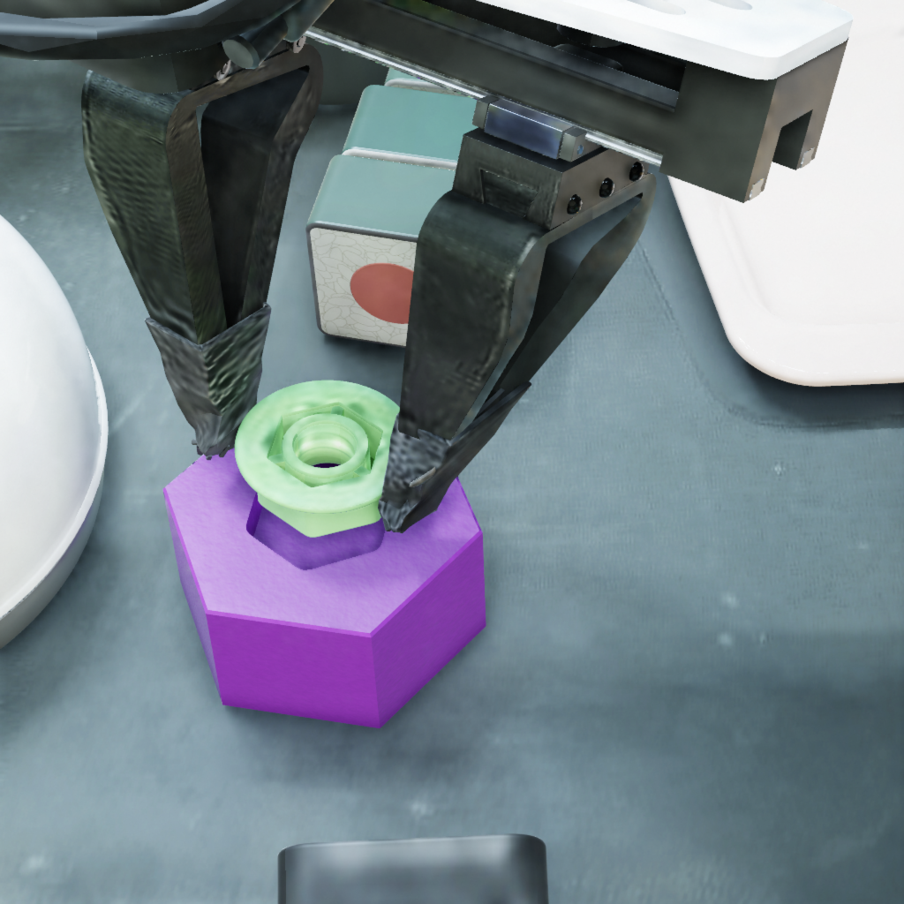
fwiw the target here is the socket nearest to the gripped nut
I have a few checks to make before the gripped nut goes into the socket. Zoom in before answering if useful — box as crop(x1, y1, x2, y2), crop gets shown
crop(140, 360, 440, 660)
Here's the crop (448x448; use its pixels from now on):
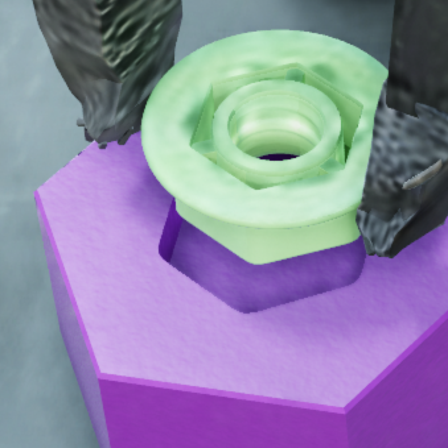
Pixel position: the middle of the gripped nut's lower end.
[279, 190]
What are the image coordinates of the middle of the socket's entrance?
[270, 221]
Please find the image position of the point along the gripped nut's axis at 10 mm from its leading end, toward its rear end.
[277, 137]
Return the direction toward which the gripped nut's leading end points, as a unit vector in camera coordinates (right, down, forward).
[-0.01, 0.69, 0.72]
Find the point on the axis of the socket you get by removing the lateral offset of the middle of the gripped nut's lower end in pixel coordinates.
[268, 207]
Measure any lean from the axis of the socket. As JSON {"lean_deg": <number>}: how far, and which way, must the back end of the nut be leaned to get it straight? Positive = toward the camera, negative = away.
{"lean_deg": 4}
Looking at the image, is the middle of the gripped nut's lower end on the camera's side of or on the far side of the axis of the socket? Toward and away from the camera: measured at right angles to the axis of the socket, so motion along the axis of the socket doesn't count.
far side
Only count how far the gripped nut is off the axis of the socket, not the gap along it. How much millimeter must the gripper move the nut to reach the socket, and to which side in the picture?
1.6 mm to the left
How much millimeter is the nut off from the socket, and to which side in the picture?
1.6 mm to the right
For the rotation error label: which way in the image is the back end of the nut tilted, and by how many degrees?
Right, 3°
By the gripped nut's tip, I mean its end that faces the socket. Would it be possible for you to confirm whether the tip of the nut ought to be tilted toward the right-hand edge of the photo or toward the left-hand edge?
It ought to be tilted toward the right-hand edge.
